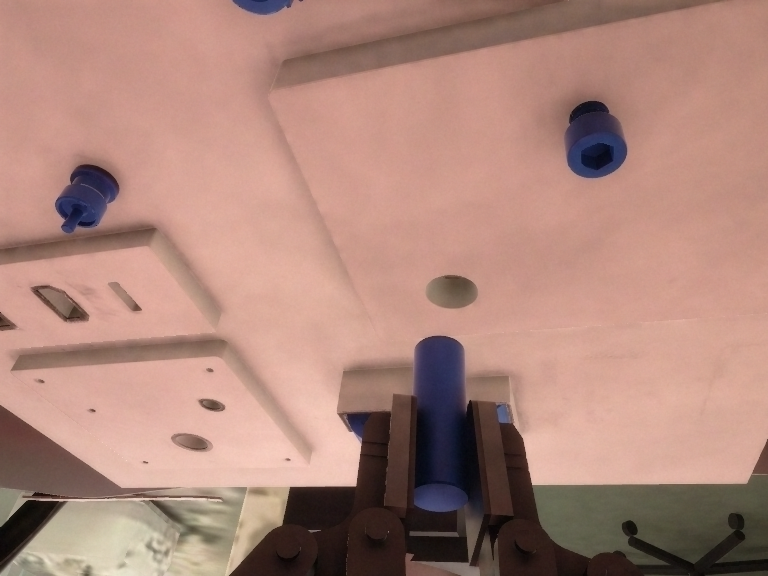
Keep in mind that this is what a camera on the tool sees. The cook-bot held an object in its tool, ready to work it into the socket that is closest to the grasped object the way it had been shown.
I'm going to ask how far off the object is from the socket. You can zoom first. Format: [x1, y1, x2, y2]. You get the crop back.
[260, 180, 640, 560]
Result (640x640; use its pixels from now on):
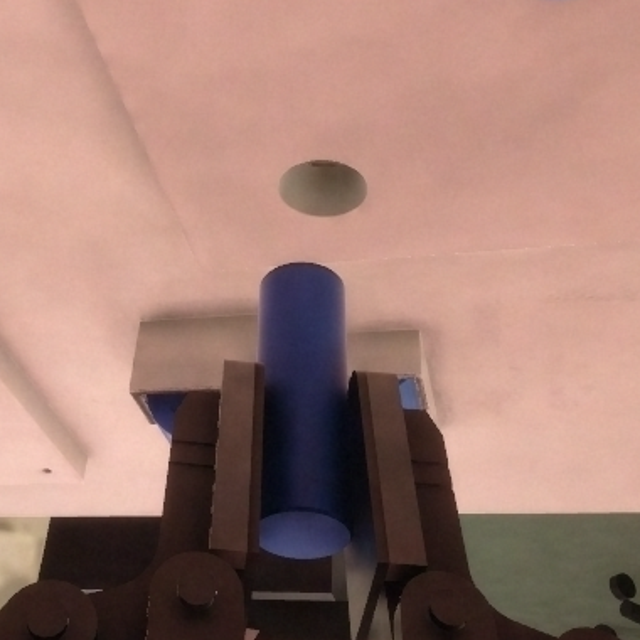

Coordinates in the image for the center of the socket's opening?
[322, 189]

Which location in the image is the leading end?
[302, 288]

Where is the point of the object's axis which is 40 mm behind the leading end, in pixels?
[301, 480]

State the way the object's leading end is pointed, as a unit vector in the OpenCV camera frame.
[0.07, -0.69, 0.72]

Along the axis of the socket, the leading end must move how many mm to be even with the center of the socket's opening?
18 mm

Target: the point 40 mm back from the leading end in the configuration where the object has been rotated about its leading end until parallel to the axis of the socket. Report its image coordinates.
[292, 492]

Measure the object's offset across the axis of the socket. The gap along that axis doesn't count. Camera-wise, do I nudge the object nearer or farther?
nearer

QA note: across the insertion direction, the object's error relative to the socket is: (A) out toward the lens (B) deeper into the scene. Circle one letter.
B

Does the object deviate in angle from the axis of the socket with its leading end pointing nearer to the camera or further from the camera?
Further

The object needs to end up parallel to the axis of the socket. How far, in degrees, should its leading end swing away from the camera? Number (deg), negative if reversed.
-6

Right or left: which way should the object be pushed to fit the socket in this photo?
It should be pushed to the right.

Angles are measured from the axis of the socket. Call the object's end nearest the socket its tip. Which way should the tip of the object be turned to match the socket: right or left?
Right

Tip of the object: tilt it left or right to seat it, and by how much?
Right by 2°
